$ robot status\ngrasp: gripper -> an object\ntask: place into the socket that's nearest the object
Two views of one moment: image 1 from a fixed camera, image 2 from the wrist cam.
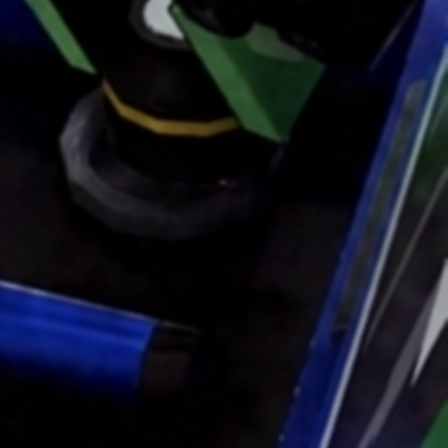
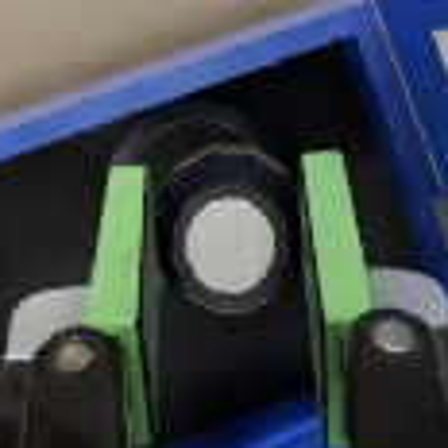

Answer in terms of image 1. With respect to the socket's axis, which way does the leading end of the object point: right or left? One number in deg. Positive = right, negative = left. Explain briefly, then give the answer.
Leading end at x=195, y=133
10 mm back along its center line: x=193, y=85
If it were straight, that would be at x=189, y=89
The difference has a component of 4.3 px right
At about 6.22 px/mm, that's 4.3 / 6.22 = 0.7 mm
Its rear end leans asin(0.7 / 10) = 4° that way, so its leading end points left
Answer: -4

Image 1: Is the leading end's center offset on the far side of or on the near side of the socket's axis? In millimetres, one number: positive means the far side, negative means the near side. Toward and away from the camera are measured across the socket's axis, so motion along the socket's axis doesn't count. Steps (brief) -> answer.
Image 1: leading end at x=195, y=133, socket at x=173, y=135
Image 2: leading end at x=230, y=216, socket at x=197, y=197
Let g be the gap along the axis, d the offset away from image 1's camera, and s the offset to the right in image 1
s ≈ 3.6 mm
In image 1 it looks -0.2 mm out along the axis: 0.73 g + 0.68 d = -0.2
In image 2 it looks 2.5 mm out along the axis: 0.27 g - 0.62 d - 0.74 s = 2.5
Solving: g = 5.3 mm, d = -6.0 mm
Answer: -6.0

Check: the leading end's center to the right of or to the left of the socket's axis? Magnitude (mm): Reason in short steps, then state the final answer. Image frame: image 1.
Leading end at x=195, y=133, socket at x=173, y=135
Gap along the axis ≈ 5.4 mm
Pushed straight in, it lands at x=197, y=157
Its miss has a component of 21.4 px right
Scale that way ≈ 5.99 px/mm
Offset = 21.4 / 5.99 = 3.6 mm
Answer: 3.6 mm right

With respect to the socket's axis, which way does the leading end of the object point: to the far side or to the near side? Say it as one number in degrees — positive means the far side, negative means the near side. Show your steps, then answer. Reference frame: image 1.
Leading end at x=195, y=133
10 mm back along its center line: x=193, y=85
If it were straight, that would be at x=189, y=89
The difference has a component of 3.1 px to the far side
At about 4.09 px/mm, that's 3.1 / 4.09 = 0.8 mm
Its rear end leans asin(0.8 / 10) = 5° that way, so its leading end points to the near side
Answer: -5
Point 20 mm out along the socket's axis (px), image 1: x=161, y=46
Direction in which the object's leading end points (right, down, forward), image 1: [0.13, 0.83, 0.55]
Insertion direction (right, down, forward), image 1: [0.20, 0.77, 0.60]
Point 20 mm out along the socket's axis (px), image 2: x=192, y=228
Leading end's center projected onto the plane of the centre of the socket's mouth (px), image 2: x=230, y=208

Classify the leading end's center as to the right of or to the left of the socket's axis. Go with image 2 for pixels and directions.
Right

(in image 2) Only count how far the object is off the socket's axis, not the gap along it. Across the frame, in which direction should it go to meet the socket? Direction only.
left
